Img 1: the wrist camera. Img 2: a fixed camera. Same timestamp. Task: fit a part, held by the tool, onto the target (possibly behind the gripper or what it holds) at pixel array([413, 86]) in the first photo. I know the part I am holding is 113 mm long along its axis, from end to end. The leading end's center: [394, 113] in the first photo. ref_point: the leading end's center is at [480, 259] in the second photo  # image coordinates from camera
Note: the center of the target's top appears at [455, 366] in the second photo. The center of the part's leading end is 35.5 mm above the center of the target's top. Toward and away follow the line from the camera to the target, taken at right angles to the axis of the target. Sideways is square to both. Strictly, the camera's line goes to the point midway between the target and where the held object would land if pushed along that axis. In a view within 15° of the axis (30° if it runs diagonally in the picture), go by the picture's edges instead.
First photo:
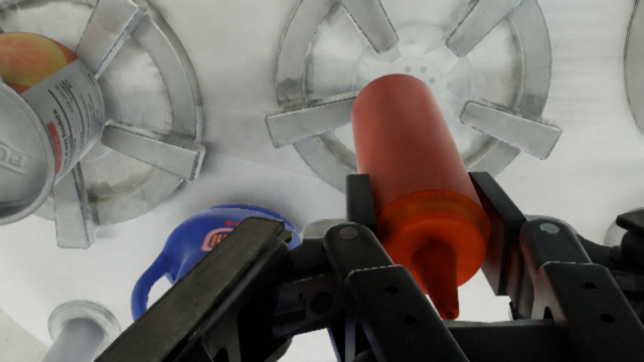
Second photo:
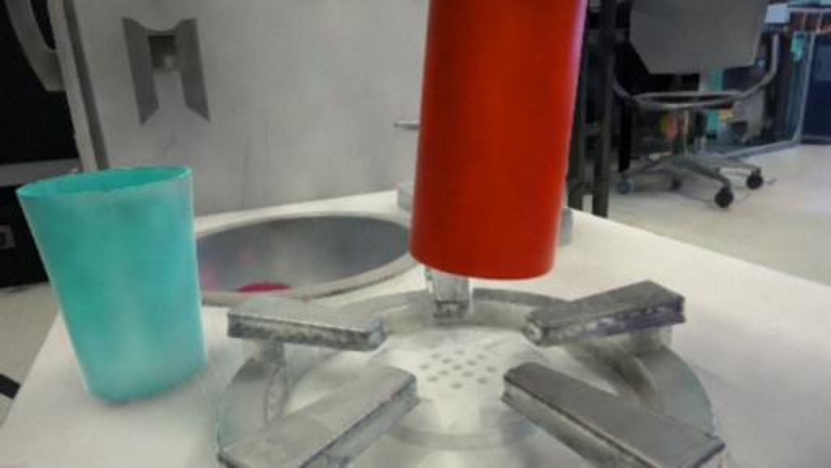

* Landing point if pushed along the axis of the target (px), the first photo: [386, 91]
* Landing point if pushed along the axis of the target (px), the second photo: [482, 387]
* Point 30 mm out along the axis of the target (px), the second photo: [451, 267]
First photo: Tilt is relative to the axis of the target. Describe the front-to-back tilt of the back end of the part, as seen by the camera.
Leaning away from the camera
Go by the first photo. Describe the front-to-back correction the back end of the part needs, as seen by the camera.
Leaning toward the camera
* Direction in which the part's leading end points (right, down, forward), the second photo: [-0.08, 0.97, 0.22]
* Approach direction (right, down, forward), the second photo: [0.05, 0.96, 0.28]
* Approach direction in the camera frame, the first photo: [0.02, -0.40, 0.91]
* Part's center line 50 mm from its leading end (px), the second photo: [502, 47]
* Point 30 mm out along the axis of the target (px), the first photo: [423, 104]
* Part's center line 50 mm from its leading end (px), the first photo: [410, 176]
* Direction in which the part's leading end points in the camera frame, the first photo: [0.00, -0.53, 0.85]
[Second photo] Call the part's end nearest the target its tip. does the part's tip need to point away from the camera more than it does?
yes
